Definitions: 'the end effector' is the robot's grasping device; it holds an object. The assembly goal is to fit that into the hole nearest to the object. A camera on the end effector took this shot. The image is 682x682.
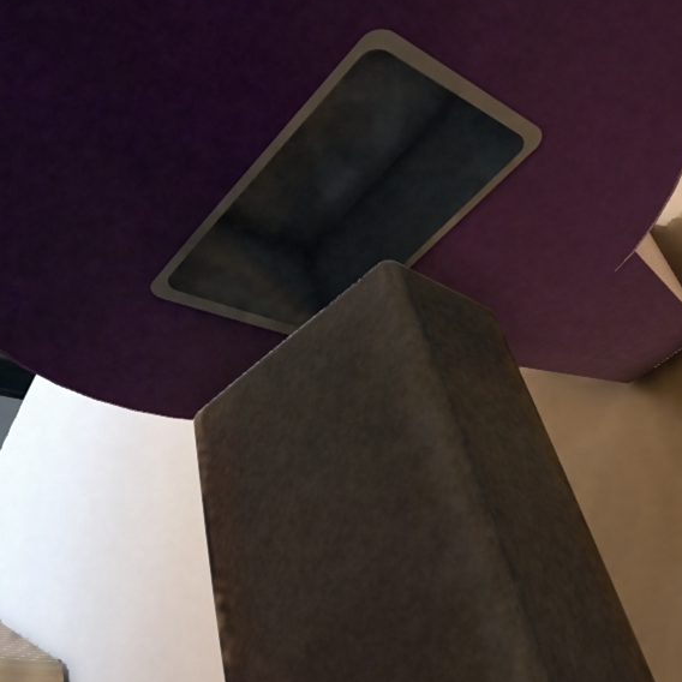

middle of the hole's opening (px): x=344, y=214
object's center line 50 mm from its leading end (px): x=417, y=645
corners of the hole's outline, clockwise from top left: x=369, y=36, x=530, y=142, x=327, y=337, x=161, y=285
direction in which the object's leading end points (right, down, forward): [-0.29, -0.76, 0.58]
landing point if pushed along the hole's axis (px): x=325, y=299
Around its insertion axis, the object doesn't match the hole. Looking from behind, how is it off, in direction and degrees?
Clockwise by 5.4°
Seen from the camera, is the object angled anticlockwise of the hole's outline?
No
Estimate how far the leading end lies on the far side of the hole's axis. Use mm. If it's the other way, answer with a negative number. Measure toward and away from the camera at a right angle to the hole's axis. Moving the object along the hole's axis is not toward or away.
20.5
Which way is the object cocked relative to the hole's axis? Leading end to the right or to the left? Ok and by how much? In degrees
left, 1.4 degrees
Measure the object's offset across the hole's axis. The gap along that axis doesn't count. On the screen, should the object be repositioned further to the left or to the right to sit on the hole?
It should be repositioned further to the right.
